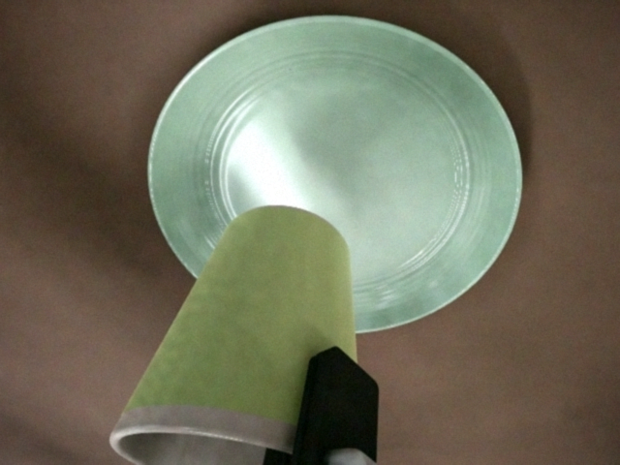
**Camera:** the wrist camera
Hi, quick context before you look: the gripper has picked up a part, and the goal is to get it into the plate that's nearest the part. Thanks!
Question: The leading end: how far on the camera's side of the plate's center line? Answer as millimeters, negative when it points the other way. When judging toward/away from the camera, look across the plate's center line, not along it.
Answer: 10.1
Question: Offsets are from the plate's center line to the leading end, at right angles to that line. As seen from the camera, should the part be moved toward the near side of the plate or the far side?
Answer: far
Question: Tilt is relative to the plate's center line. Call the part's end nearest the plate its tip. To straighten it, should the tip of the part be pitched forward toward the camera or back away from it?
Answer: The tip should be pitched back away from the camera.
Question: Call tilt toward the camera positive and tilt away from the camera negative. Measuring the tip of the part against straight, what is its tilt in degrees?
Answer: +10°
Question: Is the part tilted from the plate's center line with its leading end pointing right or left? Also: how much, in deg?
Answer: right, 1°
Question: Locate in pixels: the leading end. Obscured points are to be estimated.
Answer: (287, 248)
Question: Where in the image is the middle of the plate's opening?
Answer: (326, 219)
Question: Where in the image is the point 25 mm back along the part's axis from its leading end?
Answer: (277, 293)
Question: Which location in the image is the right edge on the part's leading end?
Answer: (348, 258)
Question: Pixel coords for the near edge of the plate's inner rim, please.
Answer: (363, 24)
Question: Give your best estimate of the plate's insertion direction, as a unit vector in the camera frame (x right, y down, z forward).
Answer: [0.09, -0.61, 0.79]
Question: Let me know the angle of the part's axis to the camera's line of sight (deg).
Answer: 51°
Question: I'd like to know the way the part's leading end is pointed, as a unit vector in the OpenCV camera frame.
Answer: [0.13, -0.73, 0.67]
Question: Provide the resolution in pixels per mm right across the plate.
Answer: 1.8
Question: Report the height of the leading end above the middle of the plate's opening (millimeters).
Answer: 41.3 mm
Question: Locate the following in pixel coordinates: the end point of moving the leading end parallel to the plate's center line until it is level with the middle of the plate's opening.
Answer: (298, 199)
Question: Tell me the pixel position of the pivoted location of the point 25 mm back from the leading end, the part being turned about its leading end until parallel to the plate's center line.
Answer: (279, 287)
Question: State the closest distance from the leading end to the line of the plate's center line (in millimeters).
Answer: 20.0 mm
